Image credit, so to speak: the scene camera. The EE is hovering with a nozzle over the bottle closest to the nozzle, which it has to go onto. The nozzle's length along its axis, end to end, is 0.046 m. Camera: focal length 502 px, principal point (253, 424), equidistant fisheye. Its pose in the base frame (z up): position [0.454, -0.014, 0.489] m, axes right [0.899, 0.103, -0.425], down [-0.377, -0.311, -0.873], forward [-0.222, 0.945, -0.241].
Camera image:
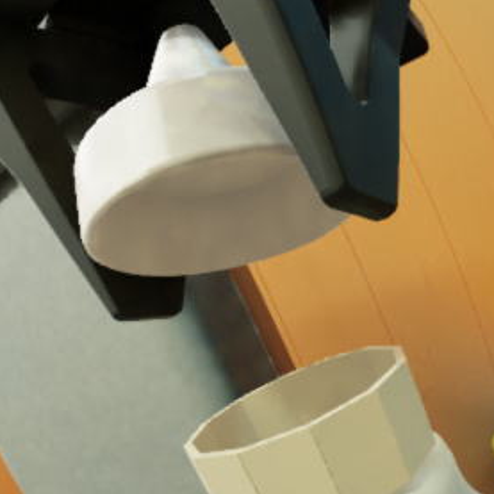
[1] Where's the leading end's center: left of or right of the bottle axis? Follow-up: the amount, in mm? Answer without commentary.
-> right, 1.3 mm
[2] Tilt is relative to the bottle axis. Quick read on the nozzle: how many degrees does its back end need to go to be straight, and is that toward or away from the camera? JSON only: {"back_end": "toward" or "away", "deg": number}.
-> {"back_end": "toward", "deg": 17}
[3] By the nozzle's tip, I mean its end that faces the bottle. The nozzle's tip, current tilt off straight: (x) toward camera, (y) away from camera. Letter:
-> x
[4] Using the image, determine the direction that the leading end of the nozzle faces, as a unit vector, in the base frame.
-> [-0.22, -0.31, -0.92]
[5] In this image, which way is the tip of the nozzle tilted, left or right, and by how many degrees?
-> Left, 15 degrees
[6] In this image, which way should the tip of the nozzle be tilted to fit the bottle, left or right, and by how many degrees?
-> Right, 15 degrees
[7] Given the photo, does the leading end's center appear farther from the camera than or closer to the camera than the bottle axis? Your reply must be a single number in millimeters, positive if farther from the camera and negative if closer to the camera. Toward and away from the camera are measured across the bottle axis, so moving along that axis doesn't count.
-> -0.9
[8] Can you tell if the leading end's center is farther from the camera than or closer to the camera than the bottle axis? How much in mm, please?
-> closer, 0.9 mm
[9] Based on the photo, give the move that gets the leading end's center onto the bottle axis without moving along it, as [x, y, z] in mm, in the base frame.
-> [-1.4, 0.7, 0.0]
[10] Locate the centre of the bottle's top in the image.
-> (292, 395)
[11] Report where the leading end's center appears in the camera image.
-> (224, 231)
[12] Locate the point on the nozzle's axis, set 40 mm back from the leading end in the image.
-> (193, 48)
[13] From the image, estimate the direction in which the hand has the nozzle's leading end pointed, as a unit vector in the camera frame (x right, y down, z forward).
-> [0.16, 0.99, -0.02]
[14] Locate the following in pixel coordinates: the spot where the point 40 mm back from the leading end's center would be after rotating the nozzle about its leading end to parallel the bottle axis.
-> (123, 33)
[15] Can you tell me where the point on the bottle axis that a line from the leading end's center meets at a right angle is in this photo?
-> (216, 235)
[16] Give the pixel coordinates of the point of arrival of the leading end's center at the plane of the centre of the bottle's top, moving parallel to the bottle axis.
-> (300, 393)
